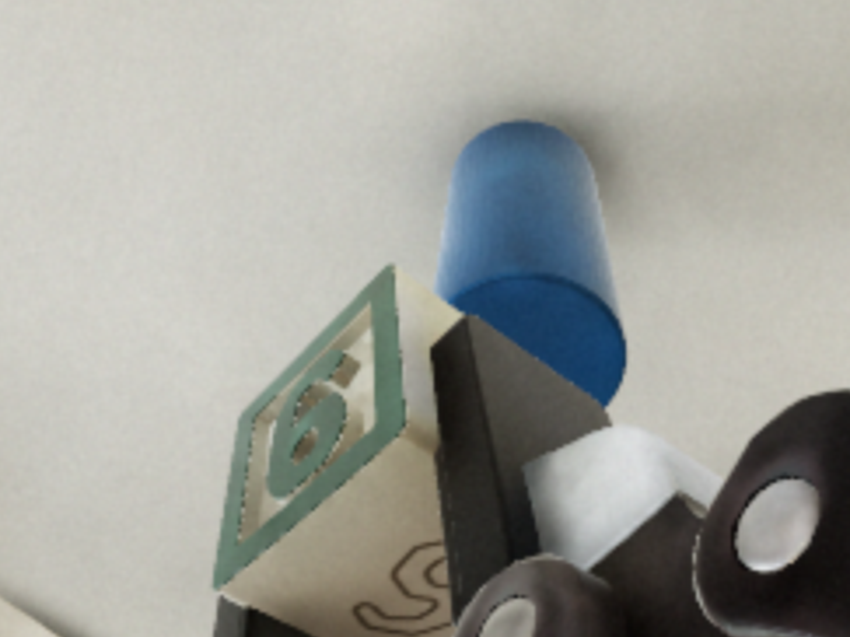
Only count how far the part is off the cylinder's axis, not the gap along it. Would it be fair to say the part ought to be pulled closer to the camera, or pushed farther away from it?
pushed

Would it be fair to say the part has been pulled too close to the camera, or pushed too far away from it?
pulled

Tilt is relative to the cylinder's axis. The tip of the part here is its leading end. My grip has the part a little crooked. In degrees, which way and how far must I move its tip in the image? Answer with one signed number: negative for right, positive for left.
-9°

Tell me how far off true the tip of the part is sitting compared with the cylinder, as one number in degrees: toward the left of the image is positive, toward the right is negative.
9°

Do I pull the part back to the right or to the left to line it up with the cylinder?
right
